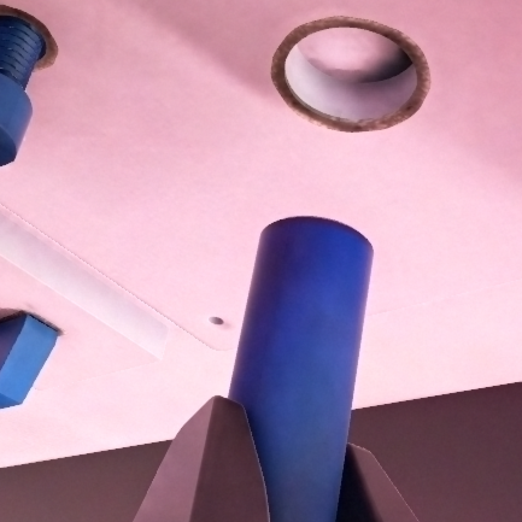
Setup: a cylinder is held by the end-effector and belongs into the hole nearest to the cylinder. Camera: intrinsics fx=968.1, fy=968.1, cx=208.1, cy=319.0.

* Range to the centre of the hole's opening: 14.1 cm
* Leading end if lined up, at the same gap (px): (324, 208)
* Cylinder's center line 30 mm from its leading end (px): (280, 452)

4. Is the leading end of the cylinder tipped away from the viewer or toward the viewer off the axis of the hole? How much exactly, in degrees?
Toward, 4°
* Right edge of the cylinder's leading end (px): (373, 253)
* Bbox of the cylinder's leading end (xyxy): [260, 213, 374, 272]
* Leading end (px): (316, 244)

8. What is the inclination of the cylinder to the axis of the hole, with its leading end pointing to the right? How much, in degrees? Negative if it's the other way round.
-1

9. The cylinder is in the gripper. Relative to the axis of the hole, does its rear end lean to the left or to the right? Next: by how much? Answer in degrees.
Right, 1°
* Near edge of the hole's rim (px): (359, 28)
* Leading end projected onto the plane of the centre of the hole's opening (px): (341, 117)
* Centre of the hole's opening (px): (349, 77)

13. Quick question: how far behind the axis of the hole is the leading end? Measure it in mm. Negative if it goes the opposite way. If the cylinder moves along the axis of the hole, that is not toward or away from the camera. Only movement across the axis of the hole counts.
8.4
